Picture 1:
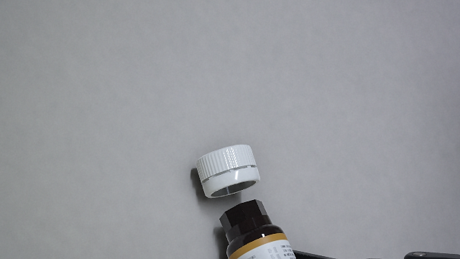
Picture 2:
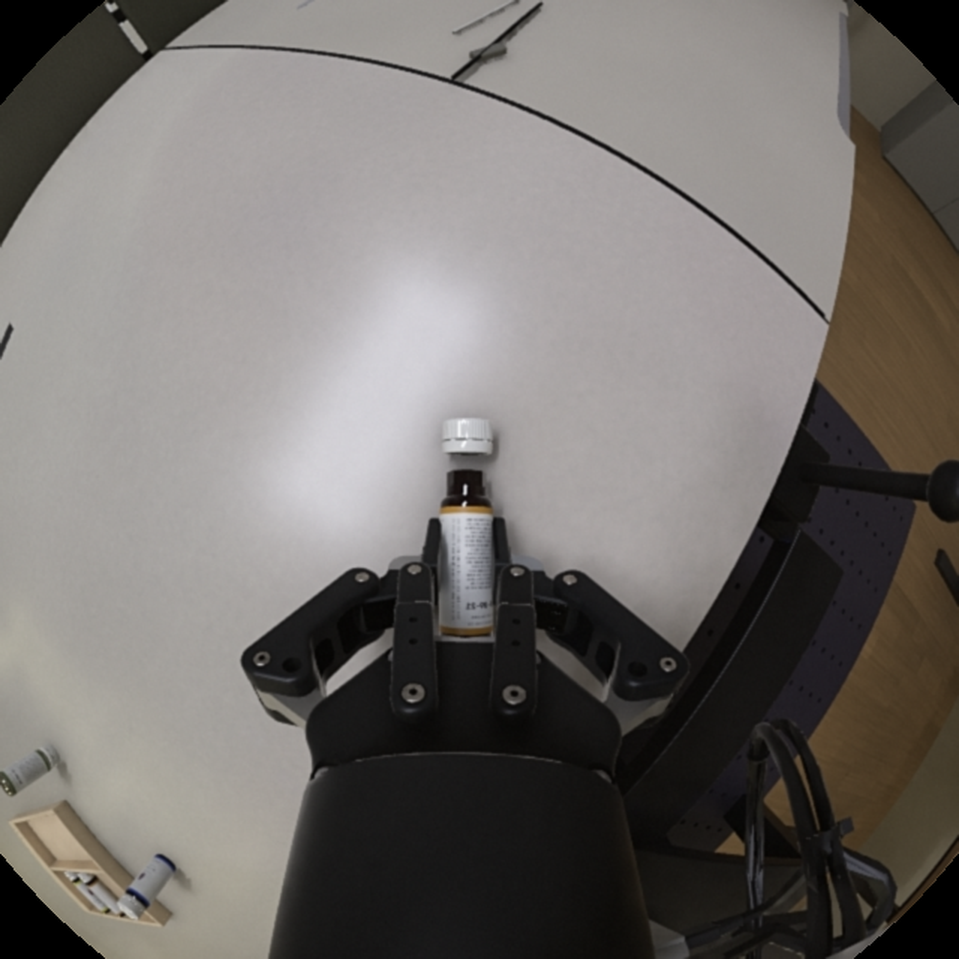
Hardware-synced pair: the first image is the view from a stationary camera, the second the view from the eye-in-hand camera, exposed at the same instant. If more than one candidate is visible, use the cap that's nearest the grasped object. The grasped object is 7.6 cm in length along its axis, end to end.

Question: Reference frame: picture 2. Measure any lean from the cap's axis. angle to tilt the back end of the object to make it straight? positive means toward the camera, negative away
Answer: -9°

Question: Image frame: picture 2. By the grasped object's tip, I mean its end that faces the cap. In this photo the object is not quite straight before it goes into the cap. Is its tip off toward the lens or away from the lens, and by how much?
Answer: Away from the lens, 9°
